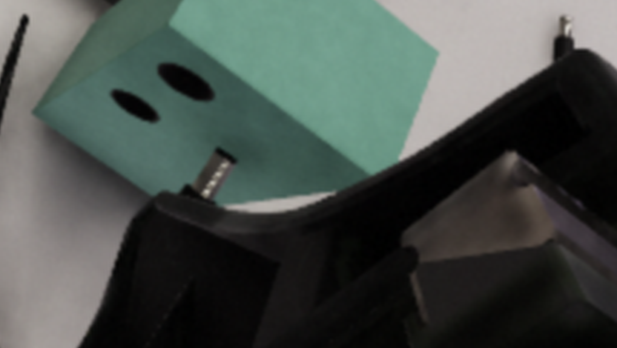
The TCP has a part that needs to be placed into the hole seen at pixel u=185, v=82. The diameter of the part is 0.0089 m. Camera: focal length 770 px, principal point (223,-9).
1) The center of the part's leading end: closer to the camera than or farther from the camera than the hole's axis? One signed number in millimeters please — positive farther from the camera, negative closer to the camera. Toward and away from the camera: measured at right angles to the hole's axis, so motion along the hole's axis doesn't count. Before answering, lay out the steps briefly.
Leading end at (227,153), hole at (185,82)
Gap along the axis ≈ 3.1 mm
Pushed straight in, it lands at (234,141)
Its miss has a component of 27.9 px farther from the camera
Scale that way ≈ 1.78 px/mm
Offset = 27.9 / 1.78 = 15.7 mm
Final answer: 15.7
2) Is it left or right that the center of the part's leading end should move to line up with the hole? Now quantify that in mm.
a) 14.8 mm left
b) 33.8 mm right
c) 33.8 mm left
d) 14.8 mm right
a
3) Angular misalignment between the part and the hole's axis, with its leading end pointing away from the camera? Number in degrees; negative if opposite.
-23
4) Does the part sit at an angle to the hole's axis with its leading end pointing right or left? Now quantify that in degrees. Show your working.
Leading end at (227,153)
10 mm back along its center line: (202,193)
If it were straight, that would be at (207,194)
The difference has a component of 4.1 px left
At about 4.74 px/mm, that's 4.1 / 4.74 = 0.9 mm
Its tail end leans asin(0.9 / 10) = 5° that way, so its leading end points right
Final answer: Right, 5°
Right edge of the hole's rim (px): (210,96)
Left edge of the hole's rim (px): (160,68)
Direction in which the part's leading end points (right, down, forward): [0.55, -0.82, 0.12]
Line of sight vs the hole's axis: 67°
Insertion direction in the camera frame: [0.44, -0.75, 0.50]
